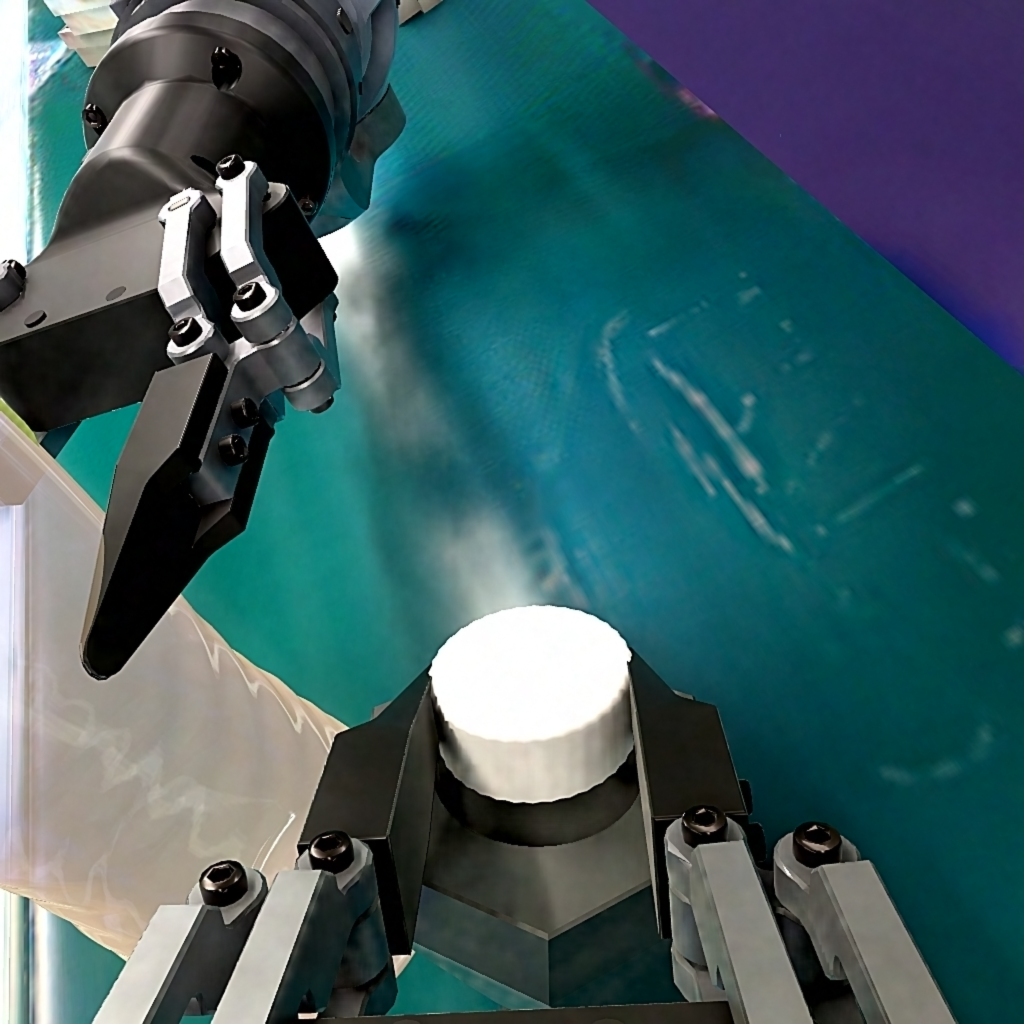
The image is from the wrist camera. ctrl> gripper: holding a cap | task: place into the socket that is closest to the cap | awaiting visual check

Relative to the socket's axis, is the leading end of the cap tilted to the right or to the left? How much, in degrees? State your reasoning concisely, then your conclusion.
Leading end at (537, 728)
10 mm back along its center line: (532, 686)
If it were straight, that would be at (536, 685)
The difference has a component of 4.5 px to the left
At about 5.57 px/mm, that's 4.5 / 5.57 = 0.8 mm
Its tail end leans asin(0.8 / 10) = 5° that way, so its leading end points to the right
Answer: Right, 5°
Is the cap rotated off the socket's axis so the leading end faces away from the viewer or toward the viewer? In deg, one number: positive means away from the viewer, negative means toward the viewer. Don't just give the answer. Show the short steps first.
If it were straight, the cap would be seen about 49° from end-on
It's seen about 47° from end-on
Its tail end leans 49 - 47 = 2° toward the viewer, so its leading end points away from the viewer
Answer: 2
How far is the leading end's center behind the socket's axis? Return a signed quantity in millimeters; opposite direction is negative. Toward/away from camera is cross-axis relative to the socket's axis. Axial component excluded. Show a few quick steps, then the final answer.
Leading end at (537, 728), socket at (537, 765)
Gap along the axis ≈ 7.5 mm
Pushed straight in, it lands at (538, 758)
Its miss has a component of 7.1 px away from the viewer
Scale that way ≈ 3.75 px/mm
Offset = 7.1 / 3.75 = 1.9 mm
Answer: 1.9
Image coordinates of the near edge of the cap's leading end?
(539, 803)
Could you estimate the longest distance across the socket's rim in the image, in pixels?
210 px
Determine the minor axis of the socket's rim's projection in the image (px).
148 px
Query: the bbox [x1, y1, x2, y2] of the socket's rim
[433, 697, 643, 846]
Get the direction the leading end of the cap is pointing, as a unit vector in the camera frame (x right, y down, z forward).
[0.11, 0.85, 0.51]
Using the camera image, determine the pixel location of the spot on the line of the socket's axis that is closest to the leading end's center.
(537, 735)
